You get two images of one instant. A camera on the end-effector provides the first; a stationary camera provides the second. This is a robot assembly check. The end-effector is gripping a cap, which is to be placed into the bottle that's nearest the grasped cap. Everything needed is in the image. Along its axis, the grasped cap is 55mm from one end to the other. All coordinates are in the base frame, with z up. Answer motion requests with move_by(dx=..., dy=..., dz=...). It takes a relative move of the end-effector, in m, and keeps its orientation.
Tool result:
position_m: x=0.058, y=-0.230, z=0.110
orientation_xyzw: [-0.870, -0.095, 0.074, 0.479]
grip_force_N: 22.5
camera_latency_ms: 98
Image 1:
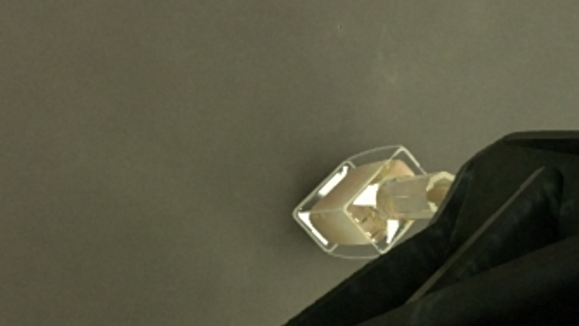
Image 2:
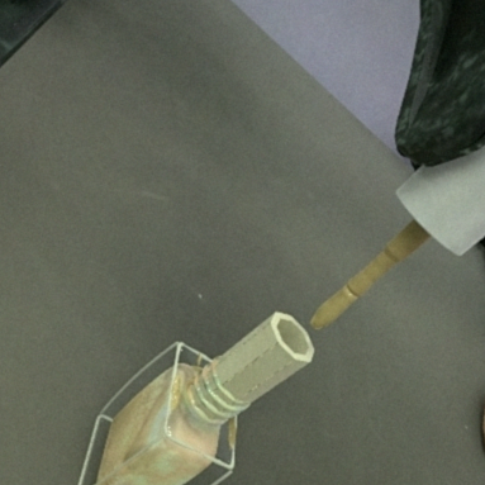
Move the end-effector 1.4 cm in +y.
move_by(dx=0.000, dy=0.014, dz=0.000)
